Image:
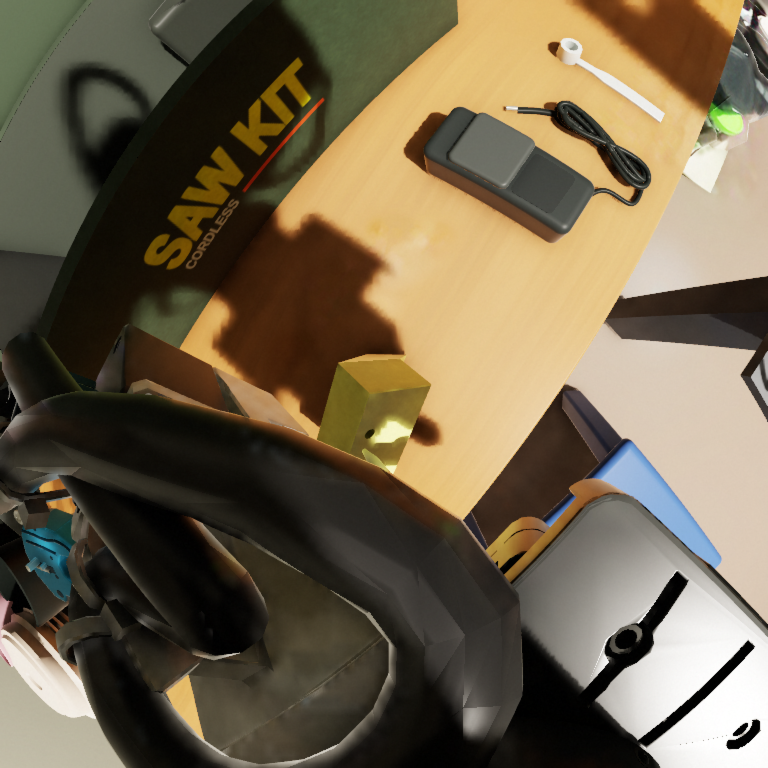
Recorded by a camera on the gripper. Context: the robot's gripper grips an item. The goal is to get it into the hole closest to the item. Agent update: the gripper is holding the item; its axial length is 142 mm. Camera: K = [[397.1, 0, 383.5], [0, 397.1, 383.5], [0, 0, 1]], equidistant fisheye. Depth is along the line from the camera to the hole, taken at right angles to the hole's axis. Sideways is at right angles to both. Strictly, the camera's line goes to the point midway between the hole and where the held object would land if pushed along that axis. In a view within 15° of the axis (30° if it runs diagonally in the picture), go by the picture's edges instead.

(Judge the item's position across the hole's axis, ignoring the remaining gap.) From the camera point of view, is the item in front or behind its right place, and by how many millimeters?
Behind, 2 mm

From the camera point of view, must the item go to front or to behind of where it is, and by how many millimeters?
To front, 2 mm

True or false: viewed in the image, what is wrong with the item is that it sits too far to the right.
False

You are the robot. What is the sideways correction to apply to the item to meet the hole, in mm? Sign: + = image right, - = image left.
+7 mm

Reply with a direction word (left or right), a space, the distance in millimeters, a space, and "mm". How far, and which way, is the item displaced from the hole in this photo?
left 7 mm
